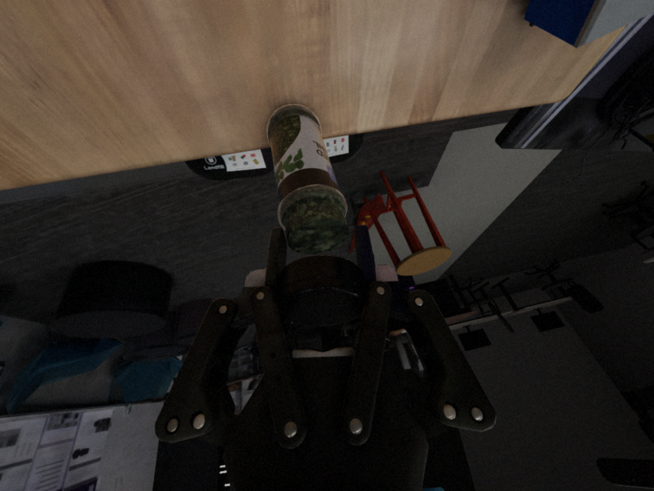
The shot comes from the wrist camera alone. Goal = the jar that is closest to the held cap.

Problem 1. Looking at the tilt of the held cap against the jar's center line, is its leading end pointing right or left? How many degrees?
9° right
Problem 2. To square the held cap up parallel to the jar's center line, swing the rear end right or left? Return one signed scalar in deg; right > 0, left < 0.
9
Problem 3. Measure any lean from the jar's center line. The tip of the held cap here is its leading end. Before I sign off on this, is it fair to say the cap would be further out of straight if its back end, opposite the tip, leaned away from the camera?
No
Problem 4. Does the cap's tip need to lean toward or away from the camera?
It needs to lean toward the camera.
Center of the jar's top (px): [318, 238]
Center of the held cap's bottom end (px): [321, 279]
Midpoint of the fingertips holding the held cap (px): [320, 231]
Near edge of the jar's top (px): [315, 219]
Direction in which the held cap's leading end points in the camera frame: [-0.04, -0.77, 0.64]
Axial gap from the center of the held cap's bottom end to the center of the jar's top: 28.1 mm
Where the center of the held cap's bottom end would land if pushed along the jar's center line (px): [312, 241]
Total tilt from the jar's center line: 13°
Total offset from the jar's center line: 4.5 mm
